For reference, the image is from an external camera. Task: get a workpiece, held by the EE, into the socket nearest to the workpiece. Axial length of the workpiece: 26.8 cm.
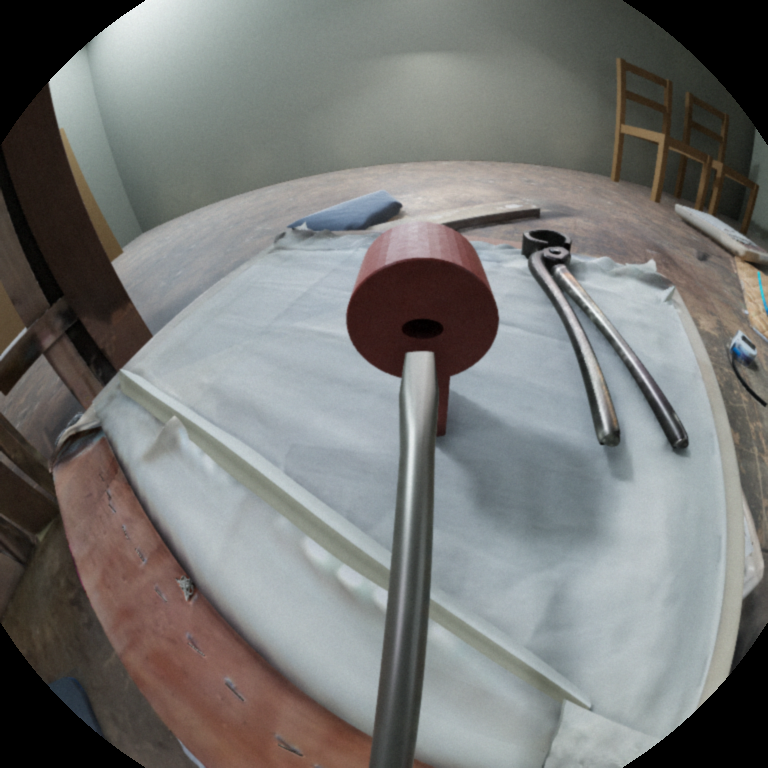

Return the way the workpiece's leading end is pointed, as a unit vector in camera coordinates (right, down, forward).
[0.09, -0.77, 0.63]
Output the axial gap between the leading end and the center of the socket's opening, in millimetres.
17.8 mm
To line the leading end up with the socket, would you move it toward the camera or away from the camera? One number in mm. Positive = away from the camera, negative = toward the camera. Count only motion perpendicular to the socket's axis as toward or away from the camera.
5.7
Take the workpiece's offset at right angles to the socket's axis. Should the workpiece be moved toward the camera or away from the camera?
away from the camera
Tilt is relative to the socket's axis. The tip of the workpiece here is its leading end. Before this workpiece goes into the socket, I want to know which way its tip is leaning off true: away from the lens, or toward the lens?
Toward the lens
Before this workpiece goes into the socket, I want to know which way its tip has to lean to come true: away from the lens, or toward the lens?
Away from the lens
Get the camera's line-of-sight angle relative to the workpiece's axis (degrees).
44°
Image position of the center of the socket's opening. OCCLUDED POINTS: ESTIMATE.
(422, 329)
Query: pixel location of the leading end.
(419, 352)
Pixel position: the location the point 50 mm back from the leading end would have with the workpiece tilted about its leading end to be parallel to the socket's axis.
(413, 547)
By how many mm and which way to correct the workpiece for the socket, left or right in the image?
0.8 mm right
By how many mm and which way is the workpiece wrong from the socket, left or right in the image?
0.8 mm left
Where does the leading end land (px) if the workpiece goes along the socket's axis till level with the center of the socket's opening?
(419, 314)
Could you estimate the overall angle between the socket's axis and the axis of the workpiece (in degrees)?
2°
